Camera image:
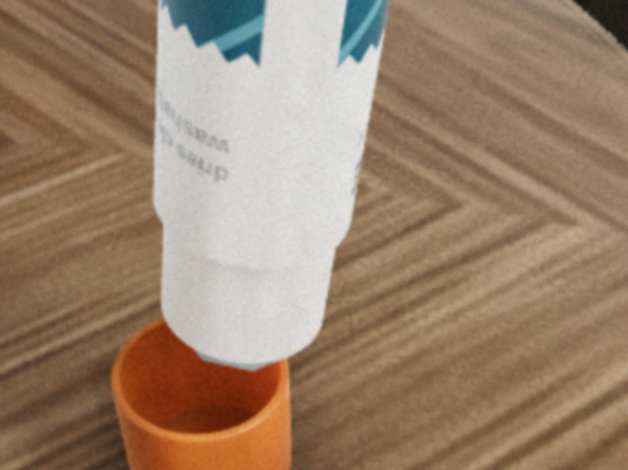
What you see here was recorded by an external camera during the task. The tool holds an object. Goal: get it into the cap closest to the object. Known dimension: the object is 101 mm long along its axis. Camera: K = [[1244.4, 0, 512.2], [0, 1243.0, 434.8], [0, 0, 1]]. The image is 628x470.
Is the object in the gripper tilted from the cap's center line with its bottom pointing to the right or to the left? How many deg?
Left, 7°
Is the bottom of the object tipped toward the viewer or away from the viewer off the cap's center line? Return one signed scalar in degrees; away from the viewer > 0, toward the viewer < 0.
-2
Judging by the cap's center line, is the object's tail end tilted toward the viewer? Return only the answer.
No
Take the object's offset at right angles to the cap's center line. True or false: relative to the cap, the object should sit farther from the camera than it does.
False
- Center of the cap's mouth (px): [200, 372]
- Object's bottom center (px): [241, 324]
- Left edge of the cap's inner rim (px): [118, 379]
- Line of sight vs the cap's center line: 41°
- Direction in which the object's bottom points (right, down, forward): [-0.23, 0.64, 0.73]
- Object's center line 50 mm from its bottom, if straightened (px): [217, 34]
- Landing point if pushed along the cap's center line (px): [244, 358]
